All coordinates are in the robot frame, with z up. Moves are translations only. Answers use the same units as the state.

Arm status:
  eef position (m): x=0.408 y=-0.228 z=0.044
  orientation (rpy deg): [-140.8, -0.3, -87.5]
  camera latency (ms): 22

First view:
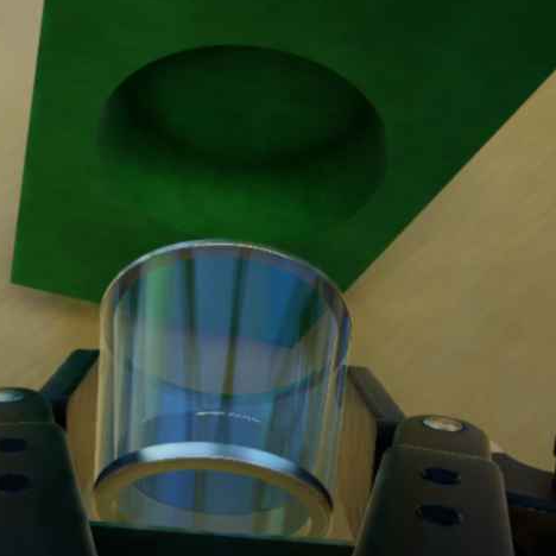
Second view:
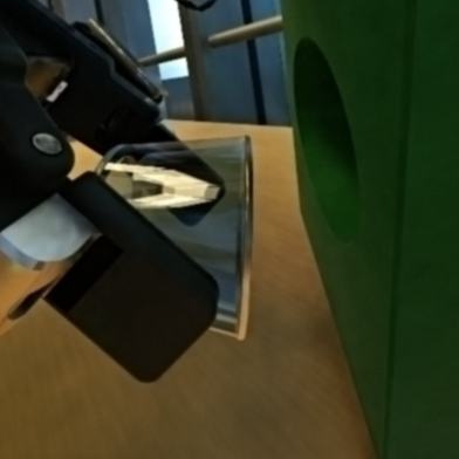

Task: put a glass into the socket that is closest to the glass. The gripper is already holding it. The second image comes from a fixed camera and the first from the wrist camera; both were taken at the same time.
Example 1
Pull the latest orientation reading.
[-140.8, -0.3, -87.5]
